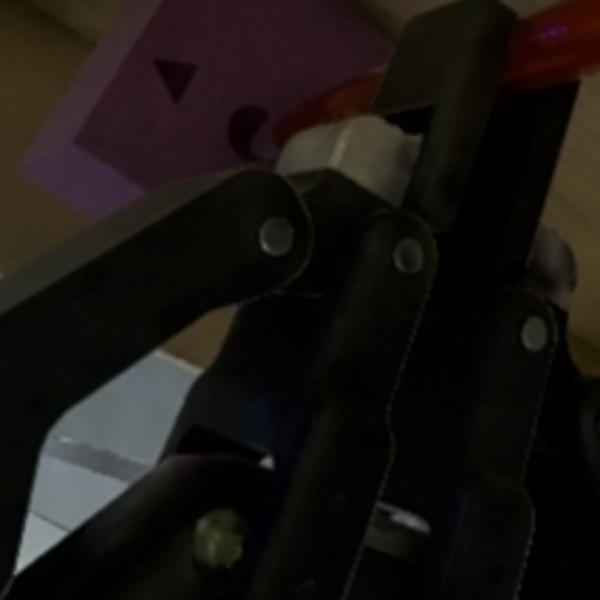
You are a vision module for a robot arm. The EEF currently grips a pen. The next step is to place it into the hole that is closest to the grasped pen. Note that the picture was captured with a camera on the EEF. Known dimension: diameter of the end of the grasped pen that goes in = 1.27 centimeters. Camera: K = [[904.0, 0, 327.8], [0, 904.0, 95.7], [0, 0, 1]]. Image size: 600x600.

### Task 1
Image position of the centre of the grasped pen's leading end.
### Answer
(255, 146)
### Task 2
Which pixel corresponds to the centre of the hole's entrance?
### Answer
(253, 133)
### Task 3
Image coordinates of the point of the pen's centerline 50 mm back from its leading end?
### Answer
(394, 99)
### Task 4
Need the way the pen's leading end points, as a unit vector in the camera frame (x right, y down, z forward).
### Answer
[-0.57, 0.21, 0.80]
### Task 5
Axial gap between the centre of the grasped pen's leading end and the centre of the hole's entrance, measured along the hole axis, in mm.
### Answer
3 mm
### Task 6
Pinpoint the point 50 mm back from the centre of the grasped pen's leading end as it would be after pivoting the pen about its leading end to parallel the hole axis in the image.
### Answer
(394, 101)
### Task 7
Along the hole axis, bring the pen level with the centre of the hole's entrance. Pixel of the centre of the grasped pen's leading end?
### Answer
(249, 148)
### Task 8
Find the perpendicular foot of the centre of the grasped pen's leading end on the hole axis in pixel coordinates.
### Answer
(259, 131)
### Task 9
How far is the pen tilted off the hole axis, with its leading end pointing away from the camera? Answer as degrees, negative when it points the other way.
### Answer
0
